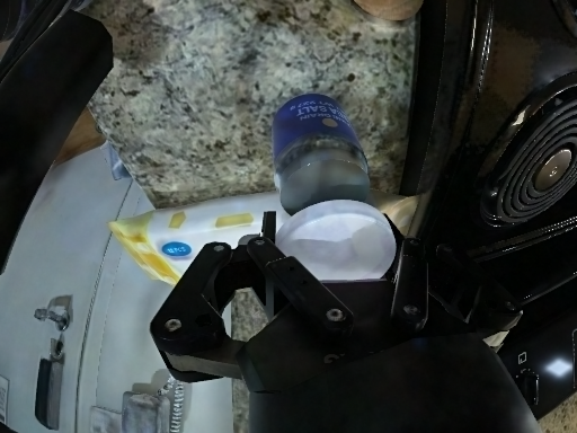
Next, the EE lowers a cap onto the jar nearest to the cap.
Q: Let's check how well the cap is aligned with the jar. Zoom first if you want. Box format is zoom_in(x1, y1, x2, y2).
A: zoom_in(220, 120, 400, 300)
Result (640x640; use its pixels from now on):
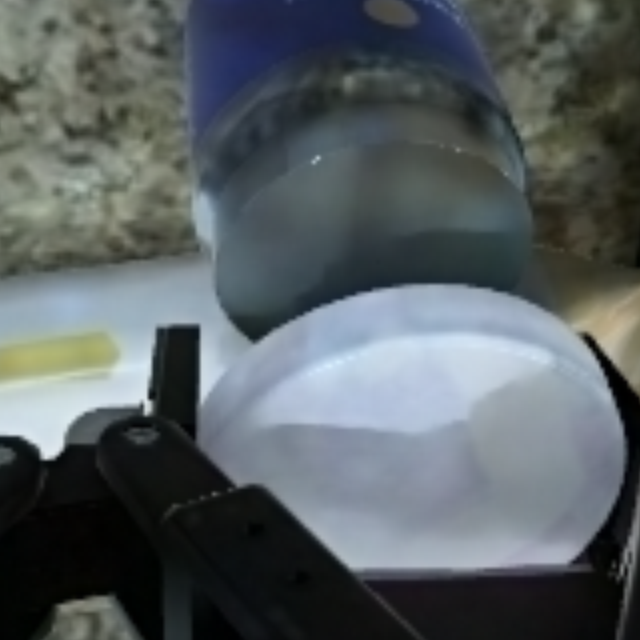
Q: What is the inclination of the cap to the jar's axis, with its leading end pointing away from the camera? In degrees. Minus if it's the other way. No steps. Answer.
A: 12
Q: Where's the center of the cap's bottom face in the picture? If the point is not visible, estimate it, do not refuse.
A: [402, 457]
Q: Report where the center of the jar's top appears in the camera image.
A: [377, 268]
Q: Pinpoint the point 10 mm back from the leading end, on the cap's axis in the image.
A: [411, 506]
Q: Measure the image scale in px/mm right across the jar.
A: 5.6
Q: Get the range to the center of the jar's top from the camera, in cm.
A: 17.0 cm
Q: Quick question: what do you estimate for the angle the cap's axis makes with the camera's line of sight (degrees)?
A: 47
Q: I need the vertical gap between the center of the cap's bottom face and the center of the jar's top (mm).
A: 39.4
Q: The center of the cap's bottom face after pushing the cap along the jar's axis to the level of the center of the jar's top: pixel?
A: [362, 271]
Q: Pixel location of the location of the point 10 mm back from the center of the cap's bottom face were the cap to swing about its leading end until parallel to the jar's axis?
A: [413, 513]
